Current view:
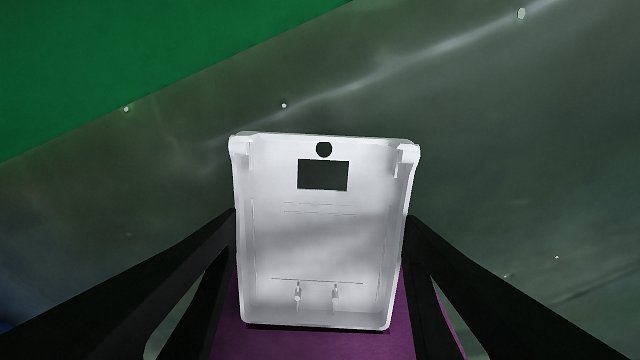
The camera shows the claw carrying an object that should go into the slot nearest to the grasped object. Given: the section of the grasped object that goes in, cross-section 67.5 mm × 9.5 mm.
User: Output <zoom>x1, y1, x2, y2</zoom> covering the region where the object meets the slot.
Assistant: <zoom>110, 50, 420, 360</zoom>
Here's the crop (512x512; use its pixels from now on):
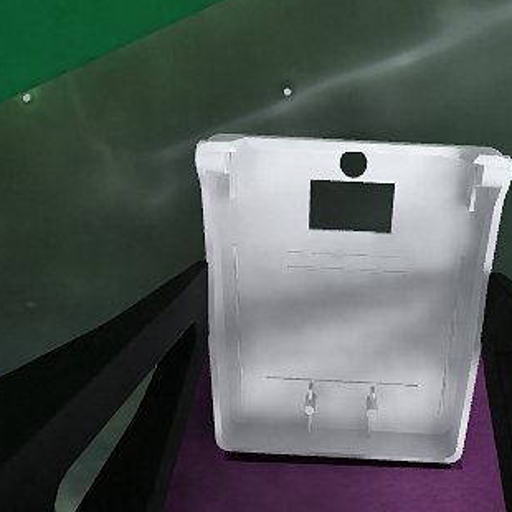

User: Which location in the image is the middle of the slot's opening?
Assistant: (339, 448)

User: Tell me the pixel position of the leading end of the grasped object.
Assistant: (338, 444)

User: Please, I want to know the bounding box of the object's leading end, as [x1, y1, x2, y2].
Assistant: [219, 425, 457, 464]

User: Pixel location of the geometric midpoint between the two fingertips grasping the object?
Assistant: (347, 286)

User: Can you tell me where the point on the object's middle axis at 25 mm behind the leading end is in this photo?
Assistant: (342, 373)

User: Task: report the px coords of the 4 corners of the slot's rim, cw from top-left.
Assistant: (223, 429), (455, 438), (463, 469), (214, 460)

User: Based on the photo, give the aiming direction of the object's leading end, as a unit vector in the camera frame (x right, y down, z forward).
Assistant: [-0.04, 0.93, 0.37]

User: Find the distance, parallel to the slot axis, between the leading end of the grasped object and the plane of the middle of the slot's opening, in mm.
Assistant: 1 mm

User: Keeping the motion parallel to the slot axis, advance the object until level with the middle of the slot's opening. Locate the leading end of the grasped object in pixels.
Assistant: (338, 446)

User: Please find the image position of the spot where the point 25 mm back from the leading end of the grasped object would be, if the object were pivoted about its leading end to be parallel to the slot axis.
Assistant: (342, 378)

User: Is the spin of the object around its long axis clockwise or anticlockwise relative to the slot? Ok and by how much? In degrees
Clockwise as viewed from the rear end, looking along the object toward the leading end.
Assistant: 1 degree clockwise

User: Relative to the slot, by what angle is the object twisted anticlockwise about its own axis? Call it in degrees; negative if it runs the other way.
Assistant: -1

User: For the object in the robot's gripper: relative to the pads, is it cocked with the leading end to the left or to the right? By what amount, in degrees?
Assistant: 1 degree right

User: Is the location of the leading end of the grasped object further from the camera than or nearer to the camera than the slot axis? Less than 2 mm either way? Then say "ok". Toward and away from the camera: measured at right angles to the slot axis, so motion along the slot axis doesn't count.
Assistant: ok

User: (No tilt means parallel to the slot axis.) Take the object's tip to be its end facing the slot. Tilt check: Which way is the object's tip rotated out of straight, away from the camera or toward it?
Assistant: The tip is rotated 4° toward the camera.

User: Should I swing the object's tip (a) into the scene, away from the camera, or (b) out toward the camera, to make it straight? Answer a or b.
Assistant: a
